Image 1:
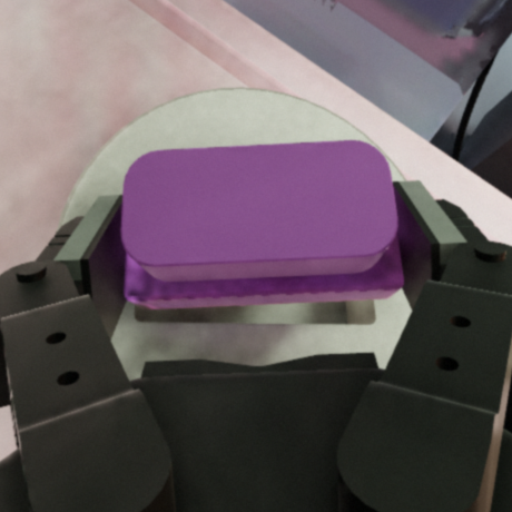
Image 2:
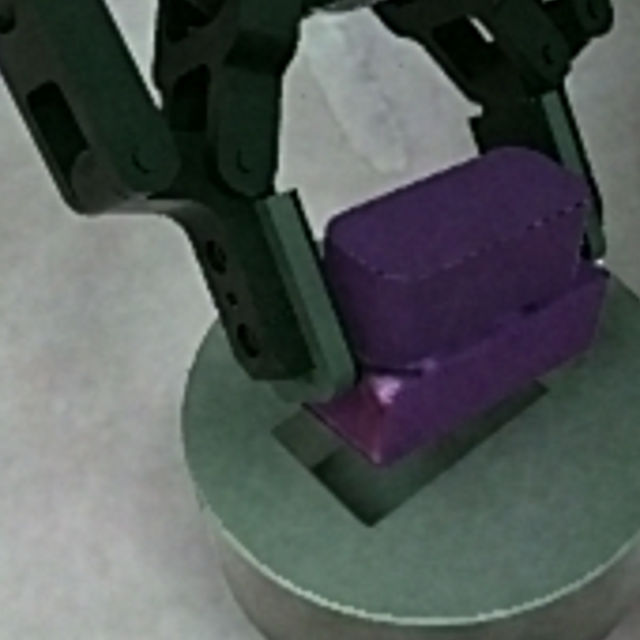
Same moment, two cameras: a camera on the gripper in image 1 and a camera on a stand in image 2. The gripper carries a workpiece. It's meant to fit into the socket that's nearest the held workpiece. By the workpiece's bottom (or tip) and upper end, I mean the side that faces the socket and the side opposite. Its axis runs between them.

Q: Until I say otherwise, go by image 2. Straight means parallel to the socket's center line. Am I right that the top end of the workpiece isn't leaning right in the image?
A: No

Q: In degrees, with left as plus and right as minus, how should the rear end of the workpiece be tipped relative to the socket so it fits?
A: +7°

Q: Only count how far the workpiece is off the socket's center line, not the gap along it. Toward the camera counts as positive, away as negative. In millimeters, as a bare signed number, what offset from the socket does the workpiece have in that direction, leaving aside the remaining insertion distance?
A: 1

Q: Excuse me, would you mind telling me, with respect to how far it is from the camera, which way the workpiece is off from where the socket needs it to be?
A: Too near the camera

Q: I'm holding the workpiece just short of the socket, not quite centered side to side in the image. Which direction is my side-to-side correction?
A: Leftward.

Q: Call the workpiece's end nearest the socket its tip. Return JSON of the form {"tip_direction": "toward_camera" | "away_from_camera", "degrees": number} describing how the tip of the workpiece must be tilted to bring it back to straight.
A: {"tip_direction": "away_from_camera", "degrees": 12}

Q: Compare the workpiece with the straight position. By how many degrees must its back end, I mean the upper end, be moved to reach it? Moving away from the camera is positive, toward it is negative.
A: -12°

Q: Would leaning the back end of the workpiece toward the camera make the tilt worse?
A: No
